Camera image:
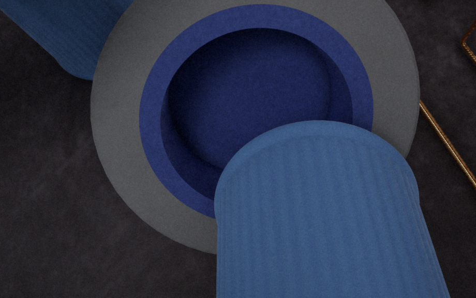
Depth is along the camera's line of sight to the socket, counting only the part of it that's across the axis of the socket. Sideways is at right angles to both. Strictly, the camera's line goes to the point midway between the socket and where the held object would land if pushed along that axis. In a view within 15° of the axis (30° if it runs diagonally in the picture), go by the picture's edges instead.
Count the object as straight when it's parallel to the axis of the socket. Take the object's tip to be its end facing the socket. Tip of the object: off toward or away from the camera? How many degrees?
Toward, 2°

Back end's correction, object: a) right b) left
a

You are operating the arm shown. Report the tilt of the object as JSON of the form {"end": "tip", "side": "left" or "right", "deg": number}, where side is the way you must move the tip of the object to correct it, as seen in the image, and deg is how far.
{"end": "tip", "side": "left", "deg": 9}

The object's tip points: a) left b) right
b

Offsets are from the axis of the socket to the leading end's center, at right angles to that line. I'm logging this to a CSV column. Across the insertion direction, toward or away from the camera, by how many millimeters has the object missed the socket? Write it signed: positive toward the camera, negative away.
-32.7

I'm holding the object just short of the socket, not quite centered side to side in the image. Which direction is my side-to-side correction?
Leftward.

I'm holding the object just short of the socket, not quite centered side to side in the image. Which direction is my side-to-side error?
Rightward.
